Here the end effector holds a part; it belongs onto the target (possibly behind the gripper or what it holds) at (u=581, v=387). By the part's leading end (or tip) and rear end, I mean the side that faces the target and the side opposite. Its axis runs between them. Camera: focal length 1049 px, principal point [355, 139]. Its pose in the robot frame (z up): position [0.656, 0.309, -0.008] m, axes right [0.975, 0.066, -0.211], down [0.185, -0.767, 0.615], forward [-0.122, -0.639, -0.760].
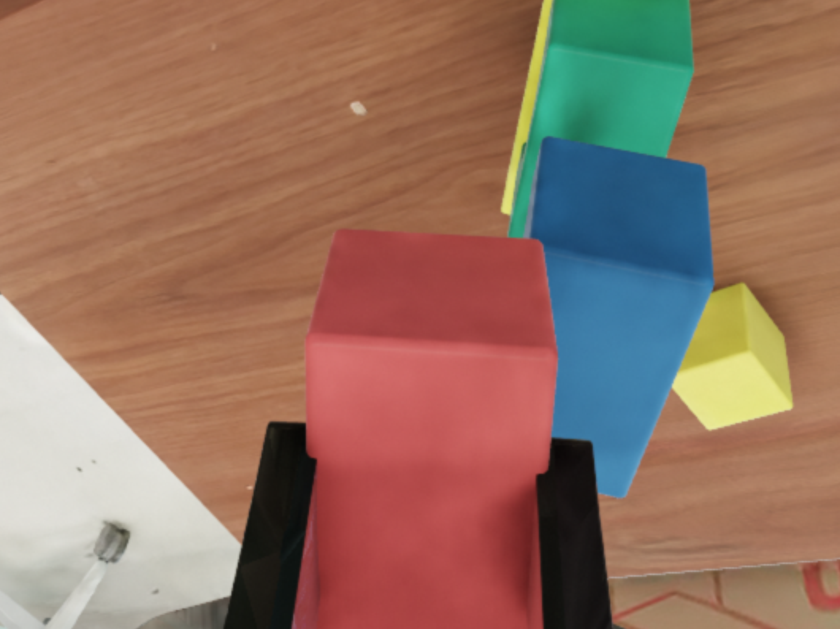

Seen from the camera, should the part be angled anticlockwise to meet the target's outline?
No
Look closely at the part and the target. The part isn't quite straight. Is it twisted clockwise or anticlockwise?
anticlockwise
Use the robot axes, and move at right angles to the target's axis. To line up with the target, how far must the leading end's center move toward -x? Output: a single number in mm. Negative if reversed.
-24.5
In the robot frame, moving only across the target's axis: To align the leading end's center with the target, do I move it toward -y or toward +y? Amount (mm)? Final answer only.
-y, 13.3 mm
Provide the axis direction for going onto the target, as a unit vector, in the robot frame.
[0.00, 0.00, -1.00]
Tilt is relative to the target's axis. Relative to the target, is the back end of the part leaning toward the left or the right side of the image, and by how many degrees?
Toward the right side, 6 degrees
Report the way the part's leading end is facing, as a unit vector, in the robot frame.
[-0.08, -0.30, -0.95]
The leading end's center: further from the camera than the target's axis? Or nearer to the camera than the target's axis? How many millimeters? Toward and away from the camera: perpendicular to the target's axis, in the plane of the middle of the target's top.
nearer, 15.3 mm
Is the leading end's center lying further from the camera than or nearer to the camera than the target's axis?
nearer
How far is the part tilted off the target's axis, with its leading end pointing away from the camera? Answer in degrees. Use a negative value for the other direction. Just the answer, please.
17
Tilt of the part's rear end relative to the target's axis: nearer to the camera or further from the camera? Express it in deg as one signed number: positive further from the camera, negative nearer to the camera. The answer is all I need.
-17
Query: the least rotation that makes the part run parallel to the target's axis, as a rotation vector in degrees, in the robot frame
[18, -5, 0]
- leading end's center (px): [430, 408]
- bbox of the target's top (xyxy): [473, 247, 718, 503]
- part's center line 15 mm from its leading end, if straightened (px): [414, 495]
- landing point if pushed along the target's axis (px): [450, 307]
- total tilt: 18 degrees
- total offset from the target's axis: 27.9 mm
